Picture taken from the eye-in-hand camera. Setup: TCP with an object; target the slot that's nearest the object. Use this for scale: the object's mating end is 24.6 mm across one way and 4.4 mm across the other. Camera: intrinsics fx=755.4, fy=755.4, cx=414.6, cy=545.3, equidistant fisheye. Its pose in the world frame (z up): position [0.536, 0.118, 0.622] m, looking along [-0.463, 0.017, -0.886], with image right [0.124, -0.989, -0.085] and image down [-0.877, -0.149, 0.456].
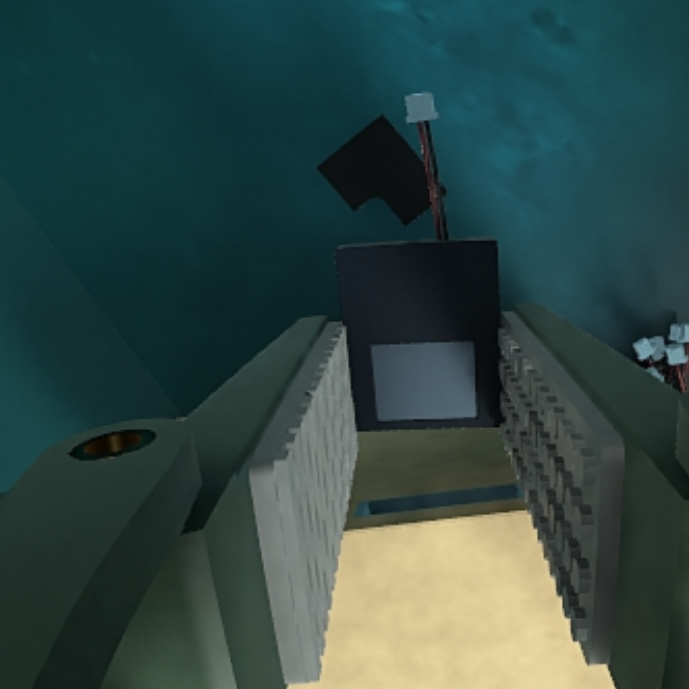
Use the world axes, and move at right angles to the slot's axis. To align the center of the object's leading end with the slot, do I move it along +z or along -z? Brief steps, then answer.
Move right ≈ -0.1 mm, along [0.29, -0.95, -0.12]
Move farther from the camera ≈ -2.9 mm, along [-0.03, 0.11, -0.99]
z: -0.1 × -0.12 + -2.9 × -0.99 = 2.9 mm
=> +z
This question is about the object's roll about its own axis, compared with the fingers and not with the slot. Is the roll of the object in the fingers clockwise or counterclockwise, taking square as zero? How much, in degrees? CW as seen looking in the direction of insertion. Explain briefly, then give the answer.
Across its leading end, its midline runs from (354, 427) to (502, 422)
Square in the fingers, that would run from (354, 429) to (501, 420)
So it's rolled about 5° clockwise
=> Clockwise, 5°
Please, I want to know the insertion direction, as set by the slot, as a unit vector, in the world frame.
[-0.96, -0.29, 0.00]
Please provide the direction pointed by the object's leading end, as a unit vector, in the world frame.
[-0.98, -0.18, -0.05]
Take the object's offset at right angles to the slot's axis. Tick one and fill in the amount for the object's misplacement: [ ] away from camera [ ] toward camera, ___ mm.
Away from camera, 2.9 mm
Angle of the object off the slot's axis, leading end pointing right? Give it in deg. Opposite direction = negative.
-6
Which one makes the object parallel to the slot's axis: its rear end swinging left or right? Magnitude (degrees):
Left, 6°
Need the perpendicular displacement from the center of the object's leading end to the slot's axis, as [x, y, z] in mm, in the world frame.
[0.1, -0.3, 2.8]
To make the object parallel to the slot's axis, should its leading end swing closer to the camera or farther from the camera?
Closer
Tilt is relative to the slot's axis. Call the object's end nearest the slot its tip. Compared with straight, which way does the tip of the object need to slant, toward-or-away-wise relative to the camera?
Toward the camera
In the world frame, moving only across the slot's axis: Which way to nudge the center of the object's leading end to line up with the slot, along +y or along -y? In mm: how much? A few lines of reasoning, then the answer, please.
Move right ≈ -0.1 mm, along [0.29, -0.95, -0.12]
Move farther from the camera ≈ -2.9 mm, along [-0.03, 0.11, -0.99]
y: -0.1 × -0.95 + -2.9 × 0.11 = -0.2 mm
=> -y, 0.2 mm
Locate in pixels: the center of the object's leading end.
(428, 424)
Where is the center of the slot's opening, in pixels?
(440, 499)
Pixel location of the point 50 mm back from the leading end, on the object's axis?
(407, 116)
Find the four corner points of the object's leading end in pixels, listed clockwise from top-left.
(356, 422), (501, 417), (502, 427), (352, 432)
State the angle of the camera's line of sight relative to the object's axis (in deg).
69°
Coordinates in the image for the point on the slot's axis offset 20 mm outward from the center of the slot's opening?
(421, 385)
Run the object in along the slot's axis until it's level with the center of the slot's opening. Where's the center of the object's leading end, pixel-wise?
(439, 493)
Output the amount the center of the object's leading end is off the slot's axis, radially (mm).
2.9 mm
